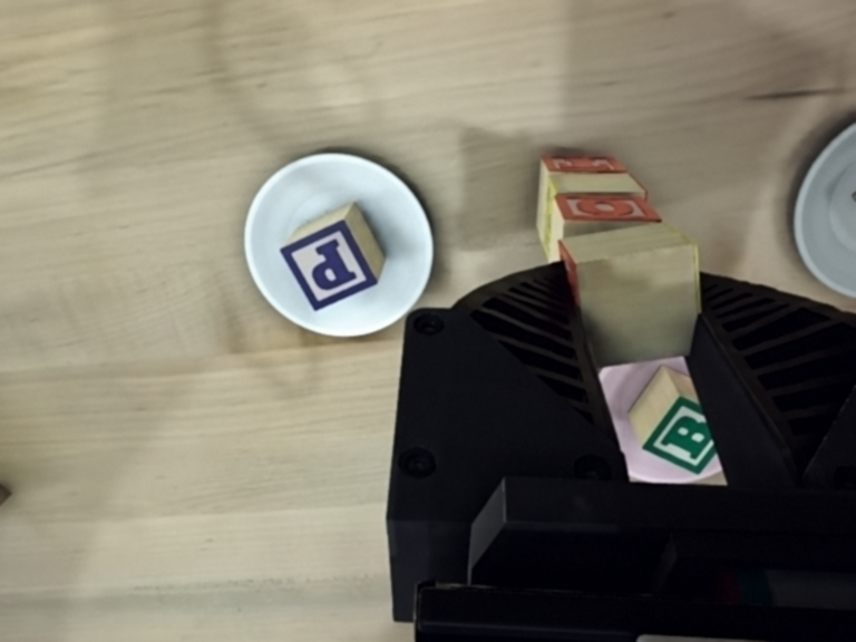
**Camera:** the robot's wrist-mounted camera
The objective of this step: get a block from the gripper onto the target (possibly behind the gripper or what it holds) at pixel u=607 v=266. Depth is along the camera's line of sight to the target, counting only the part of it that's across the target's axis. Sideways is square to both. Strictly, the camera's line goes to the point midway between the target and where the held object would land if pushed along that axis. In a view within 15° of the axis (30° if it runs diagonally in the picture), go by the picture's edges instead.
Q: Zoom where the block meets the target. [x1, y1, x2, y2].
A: [470, 160, 690, 380]
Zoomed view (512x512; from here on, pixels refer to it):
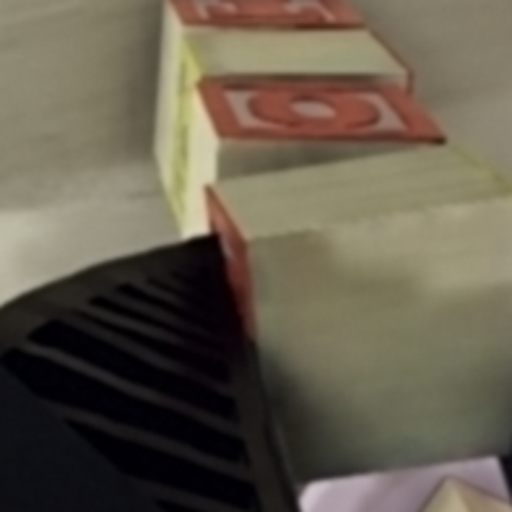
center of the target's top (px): (320, 247)
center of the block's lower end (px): (337, 277)
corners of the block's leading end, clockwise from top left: (202, 183), (452, 143), (469, 368), (229, 404)
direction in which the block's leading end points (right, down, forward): [0.04, -0.31, 0.95]
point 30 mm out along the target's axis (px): (366, 332)
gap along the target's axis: 11.8 mm
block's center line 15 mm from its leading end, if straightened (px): (361, 321)
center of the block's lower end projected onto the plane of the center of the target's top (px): (321, 246)
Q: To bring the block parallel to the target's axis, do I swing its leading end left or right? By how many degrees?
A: 3° right
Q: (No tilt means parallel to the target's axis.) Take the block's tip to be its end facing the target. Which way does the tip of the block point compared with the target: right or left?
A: Left
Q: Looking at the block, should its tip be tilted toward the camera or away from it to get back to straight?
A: toward
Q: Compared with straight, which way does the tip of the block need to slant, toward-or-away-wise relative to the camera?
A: Toward the camera
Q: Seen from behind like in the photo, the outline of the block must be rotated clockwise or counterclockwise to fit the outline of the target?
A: clockwise
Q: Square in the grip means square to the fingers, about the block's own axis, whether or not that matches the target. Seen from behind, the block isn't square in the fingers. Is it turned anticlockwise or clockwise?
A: anticlockwise
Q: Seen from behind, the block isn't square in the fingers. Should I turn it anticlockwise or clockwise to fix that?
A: clockwise
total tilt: 5°
